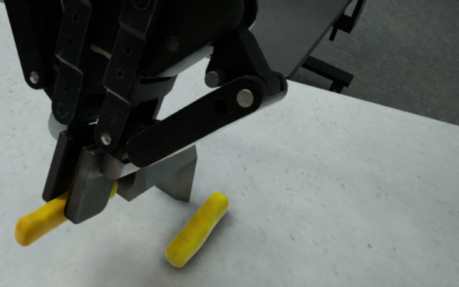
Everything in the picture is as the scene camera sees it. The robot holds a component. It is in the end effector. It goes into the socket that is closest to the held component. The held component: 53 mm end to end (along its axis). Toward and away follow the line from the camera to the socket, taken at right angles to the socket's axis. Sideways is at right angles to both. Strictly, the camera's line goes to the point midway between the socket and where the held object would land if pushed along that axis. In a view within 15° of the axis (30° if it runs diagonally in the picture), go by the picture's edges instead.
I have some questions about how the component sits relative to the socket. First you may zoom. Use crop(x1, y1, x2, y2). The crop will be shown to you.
crop(30, 80, 200, 250)
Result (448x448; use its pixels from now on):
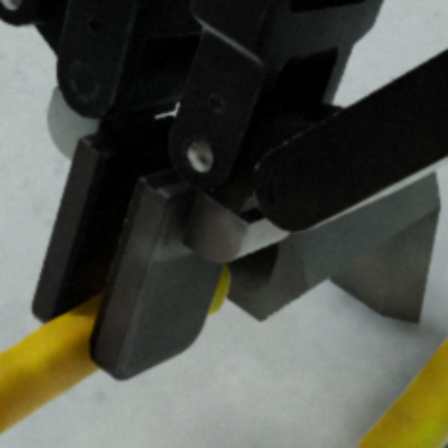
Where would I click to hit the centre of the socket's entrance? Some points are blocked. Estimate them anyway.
x=243, y=244
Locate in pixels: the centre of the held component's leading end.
x=213, y=274
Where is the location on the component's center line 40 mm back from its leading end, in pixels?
x=40, y=369
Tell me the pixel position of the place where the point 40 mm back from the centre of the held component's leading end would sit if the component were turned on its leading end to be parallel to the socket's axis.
x=43, y=372
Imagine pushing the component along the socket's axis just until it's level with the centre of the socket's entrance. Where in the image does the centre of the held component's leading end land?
x=220, y=270
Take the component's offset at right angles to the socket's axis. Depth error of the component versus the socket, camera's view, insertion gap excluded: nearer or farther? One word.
farther
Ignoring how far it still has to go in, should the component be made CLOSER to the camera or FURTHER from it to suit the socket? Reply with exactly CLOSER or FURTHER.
CLOSER
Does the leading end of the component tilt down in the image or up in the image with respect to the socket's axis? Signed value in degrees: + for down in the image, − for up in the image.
1.0
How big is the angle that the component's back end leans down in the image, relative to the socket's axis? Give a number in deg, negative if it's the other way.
-1.0
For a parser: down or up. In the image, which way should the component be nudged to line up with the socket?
up
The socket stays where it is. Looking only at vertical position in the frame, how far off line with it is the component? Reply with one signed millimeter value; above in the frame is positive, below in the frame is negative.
-2.1 mm
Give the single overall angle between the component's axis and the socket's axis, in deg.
1.0 degrees
